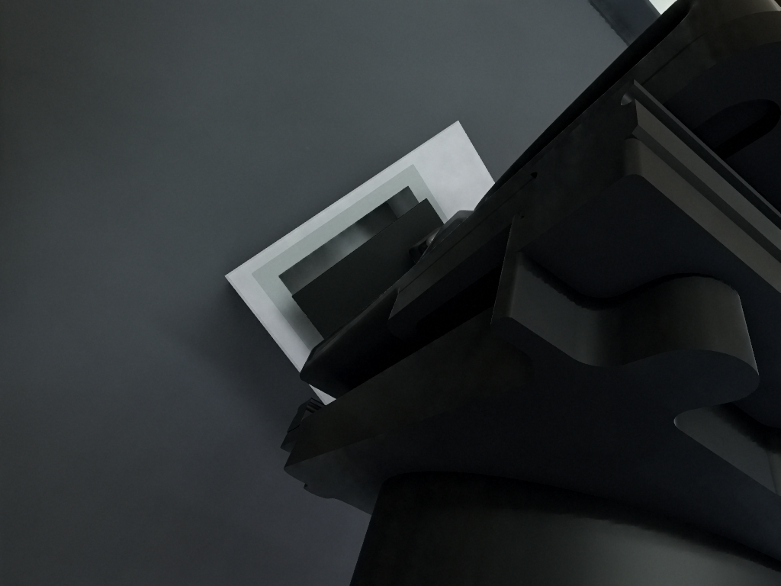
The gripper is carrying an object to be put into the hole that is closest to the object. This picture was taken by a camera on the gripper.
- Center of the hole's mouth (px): (385, 285)
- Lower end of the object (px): (402, 302)
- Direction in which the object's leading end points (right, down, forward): [-0.27, 0.01, 0.96]
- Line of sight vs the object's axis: 17 degrees
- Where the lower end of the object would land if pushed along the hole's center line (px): (390, 302)
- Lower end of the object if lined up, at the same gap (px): (397, 284)
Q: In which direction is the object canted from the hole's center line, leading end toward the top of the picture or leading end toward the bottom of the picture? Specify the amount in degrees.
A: Down, 1 degree
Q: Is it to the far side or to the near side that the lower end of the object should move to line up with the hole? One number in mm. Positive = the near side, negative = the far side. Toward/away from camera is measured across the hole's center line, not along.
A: +2
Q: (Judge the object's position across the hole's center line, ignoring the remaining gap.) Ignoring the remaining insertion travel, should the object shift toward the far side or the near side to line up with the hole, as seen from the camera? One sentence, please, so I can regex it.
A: It should shift toward the near side.
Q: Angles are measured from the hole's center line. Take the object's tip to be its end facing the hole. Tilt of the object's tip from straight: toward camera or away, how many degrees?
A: Away, 4°
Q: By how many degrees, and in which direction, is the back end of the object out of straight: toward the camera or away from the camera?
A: 4°, toward the camera
